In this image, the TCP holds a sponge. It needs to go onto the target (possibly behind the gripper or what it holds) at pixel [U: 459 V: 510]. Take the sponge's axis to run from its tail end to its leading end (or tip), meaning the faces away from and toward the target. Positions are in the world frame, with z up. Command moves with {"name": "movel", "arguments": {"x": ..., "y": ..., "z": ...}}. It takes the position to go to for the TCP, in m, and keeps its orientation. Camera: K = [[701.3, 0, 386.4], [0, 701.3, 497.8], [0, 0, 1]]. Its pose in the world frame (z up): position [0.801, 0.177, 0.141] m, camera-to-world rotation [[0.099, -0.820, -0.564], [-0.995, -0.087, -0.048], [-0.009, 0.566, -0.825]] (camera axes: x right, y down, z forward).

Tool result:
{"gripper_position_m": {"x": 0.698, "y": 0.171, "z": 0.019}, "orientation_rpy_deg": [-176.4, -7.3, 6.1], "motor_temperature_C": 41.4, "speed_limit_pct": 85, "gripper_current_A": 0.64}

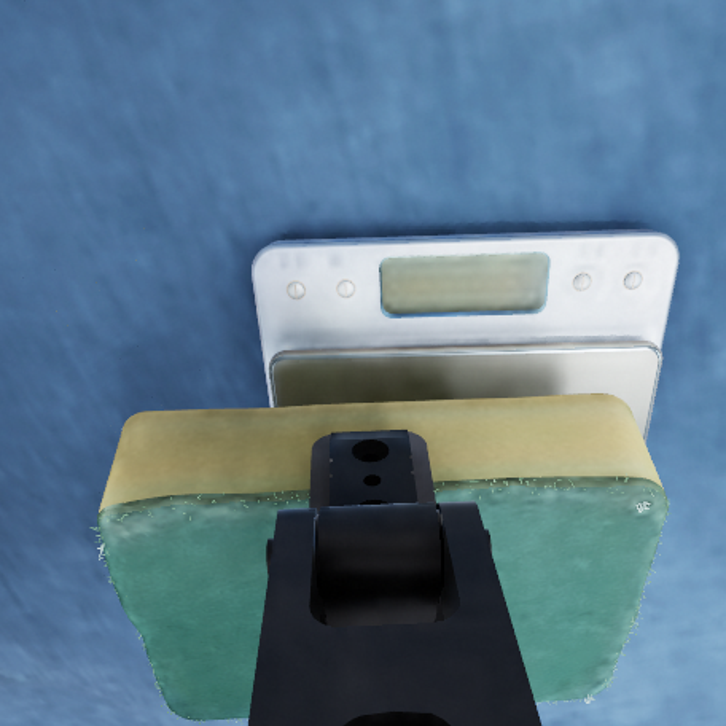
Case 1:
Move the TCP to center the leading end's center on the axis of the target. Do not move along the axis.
{"name": "movel", "arguments": {"x": 0.684, "y": 0.148, "z": 0.019}}
